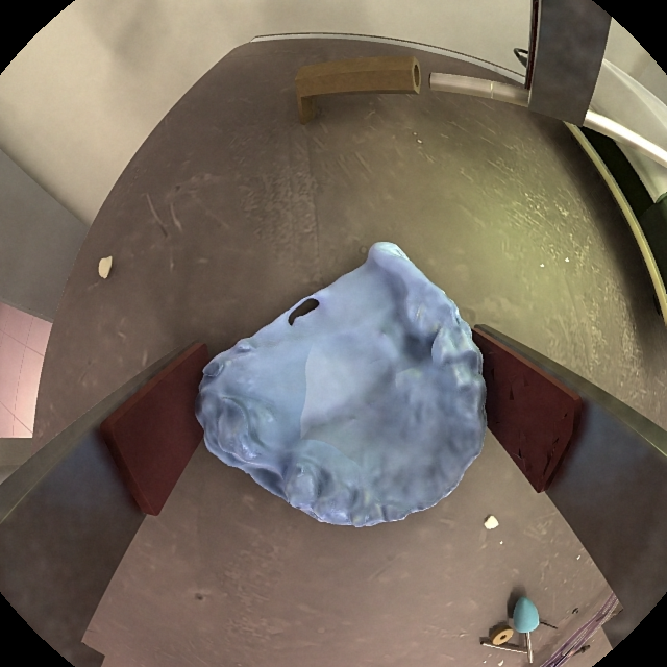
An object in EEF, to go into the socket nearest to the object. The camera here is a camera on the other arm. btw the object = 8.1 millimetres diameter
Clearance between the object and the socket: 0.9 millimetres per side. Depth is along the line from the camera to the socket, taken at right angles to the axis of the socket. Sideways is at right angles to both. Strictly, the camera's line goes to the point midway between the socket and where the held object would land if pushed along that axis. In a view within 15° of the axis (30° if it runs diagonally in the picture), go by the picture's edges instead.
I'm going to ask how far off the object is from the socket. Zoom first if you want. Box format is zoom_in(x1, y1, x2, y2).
zoom_in(390, 20, 500, 130)
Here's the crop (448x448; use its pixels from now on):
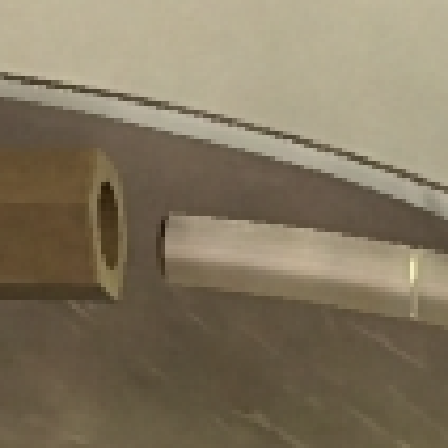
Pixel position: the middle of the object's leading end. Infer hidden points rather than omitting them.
[163, 248]
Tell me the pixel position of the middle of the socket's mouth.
[109, 225]
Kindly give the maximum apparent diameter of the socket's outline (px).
90 px
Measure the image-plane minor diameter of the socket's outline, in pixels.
21 px
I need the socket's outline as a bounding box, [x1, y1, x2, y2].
[98, 181, 119, 270]
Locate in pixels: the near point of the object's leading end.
[156, 248]
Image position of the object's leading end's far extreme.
[169, 248]
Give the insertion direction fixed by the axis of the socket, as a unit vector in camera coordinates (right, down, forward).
[-0.89, -0.26, 0.37]
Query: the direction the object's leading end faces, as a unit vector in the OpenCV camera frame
[-0.90, -0.27, 0.34]
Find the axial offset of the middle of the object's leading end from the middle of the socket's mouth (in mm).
4 mm
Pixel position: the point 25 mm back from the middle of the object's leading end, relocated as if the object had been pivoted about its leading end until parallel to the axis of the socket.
[410, 275]
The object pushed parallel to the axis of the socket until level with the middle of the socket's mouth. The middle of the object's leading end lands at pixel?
[122, 246]
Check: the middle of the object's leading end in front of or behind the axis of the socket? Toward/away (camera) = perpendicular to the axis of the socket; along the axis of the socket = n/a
Behind
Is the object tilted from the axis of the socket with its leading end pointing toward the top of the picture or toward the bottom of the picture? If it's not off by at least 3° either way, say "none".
none
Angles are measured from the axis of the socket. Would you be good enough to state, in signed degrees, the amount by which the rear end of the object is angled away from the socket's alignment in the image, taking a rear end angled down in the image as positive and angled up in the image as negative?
+1.9°
